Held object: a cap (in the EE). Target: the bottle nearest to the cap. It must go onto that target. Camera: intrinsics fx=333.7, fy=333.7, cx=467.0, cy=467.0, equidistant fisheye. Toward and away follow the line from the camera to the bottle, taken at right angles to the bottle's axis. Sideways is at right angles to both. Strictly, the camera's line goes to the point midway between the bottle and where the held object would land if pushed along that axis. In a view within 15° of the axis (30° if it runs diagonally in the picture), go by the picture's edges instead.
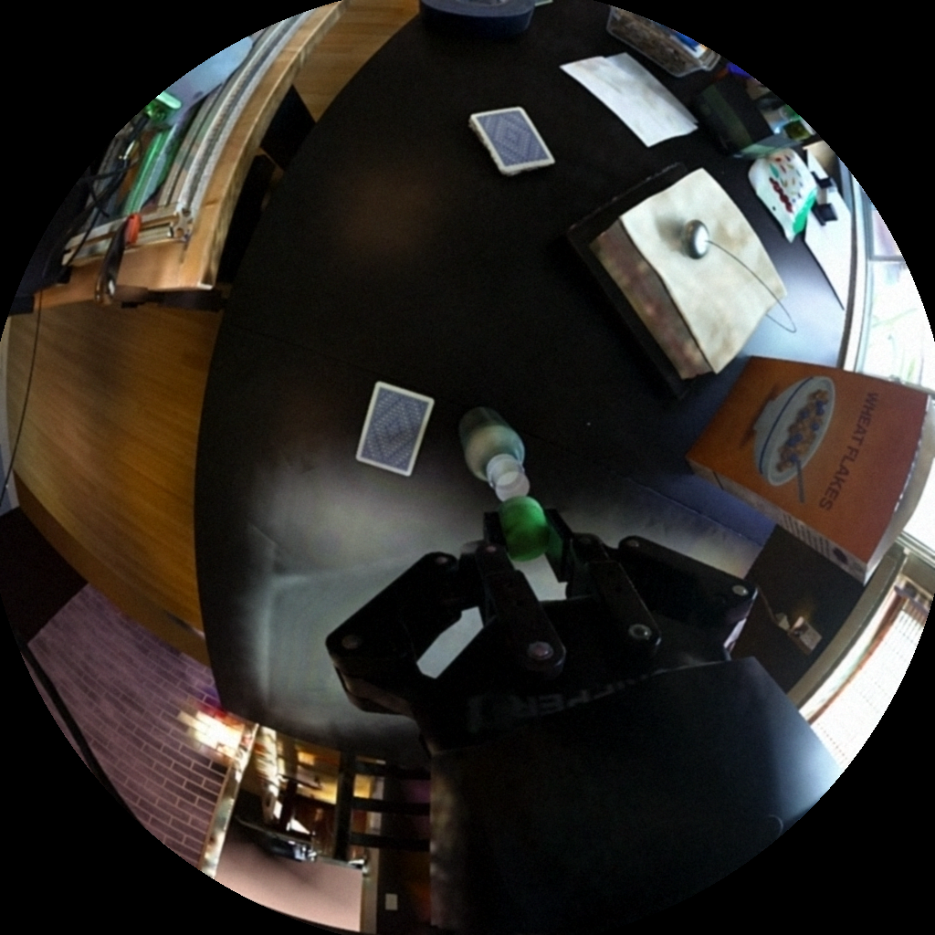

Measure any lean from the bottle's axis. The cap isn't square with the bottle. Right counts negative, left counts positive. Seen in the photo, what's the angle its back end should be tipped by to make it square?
-5°
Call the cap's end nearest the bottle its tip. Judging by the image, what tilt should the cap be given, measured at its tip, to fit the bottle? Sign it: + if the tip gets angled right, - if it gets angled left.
-5°
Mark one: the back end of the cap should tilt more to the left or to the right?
right
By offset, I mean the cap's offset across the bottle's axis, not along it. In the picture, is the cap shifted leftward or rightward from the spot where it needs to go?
It's shifted leftward.
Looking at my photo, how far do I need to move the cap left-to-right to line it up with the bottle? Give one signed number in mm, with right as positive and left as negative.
+4 mm
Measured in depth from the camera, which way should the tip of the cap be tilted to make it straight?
Away from the camera
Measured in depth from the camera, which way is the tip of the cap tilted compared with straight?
Toward the camera
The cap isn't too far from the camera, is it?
Yes, it is.
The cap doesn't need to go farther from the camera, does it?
No, it doesn't.
